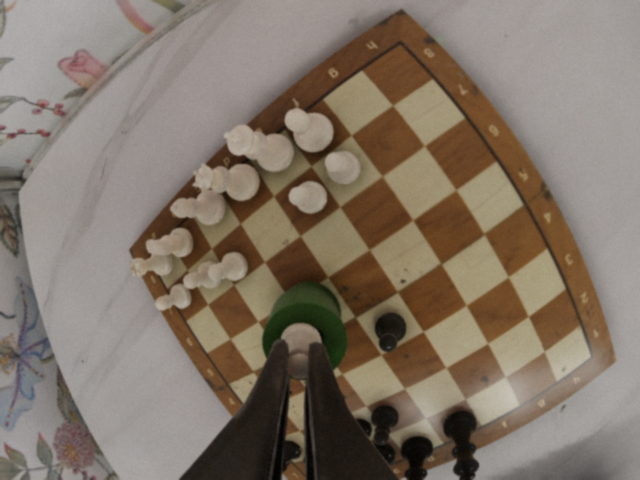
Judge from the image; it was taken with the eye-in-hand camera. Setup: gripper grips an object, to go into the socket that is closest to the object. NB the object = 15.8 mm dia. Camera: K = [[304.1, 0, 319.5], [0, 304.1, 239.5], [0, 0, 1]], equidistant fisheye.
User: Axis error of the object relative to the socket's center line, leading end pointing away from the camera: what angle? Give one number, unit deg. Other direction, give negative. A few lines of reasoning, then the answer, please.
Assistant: If it were straight, the object would be seen about 22° from end-on
It's seen about 26° from end-on
Its back end leans 26 - 22 = 4° away from the camera, so its leading end points toward the camera
Answer: -4
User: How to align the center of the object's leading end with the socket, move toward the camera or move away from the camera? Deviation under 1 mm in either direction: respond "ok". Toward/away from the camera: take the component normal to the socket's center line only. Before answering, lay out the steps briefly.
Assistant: Leading end at (301, 340), socket at (304, 344)
Gap along the axis ≈ 1.0 mm
Pushed straight in, it lands at (301, 340)
Its miss has a component of 4.1 px toward the camera
Scale that way ≈ 2.33 px/mm
Offset = 4.1 / 2.33 = 1.8 mm
Answer: away
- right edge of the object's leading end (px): (321, 341)
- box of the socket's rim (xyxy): [283, 324, 325, 362]
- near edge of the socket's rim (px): (304, 324)
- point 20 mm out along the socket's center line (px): (305, 366)
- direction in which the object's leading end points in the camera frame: [-0.04, -0.12, 0.99]
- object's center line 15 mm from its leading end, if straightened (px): (300, 356)
